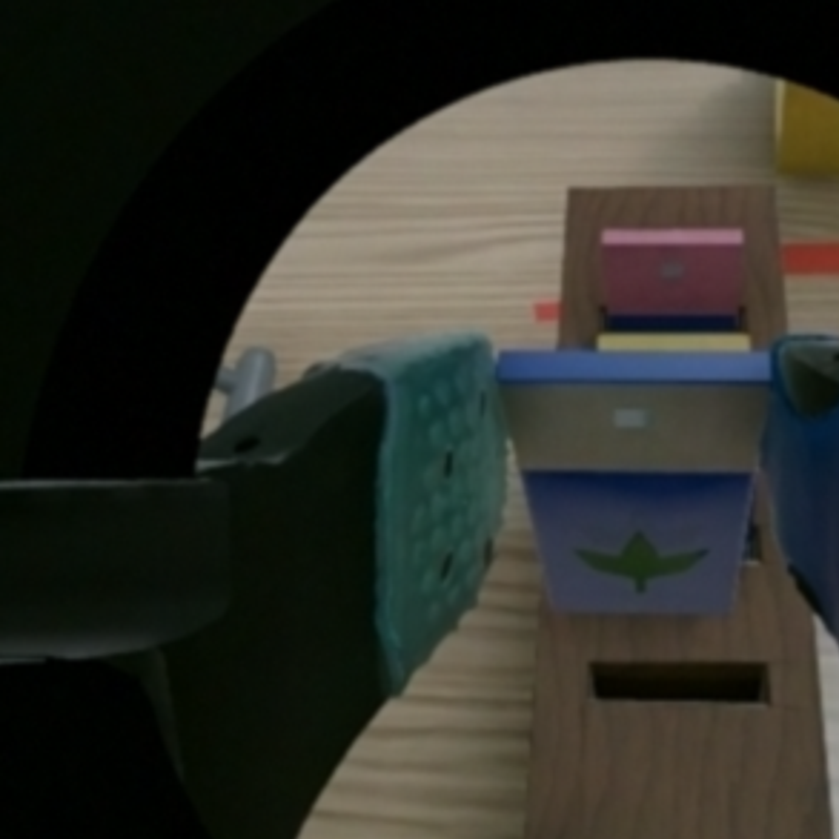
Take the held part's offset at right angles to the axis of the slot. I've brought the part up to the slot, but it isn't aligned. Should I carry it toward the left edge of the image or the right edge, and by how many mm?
The right edge, 5.0 mm
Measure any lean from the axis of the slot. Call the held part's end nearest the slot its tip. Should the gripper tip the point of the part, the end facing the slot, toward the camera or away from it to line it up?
Toward the camera
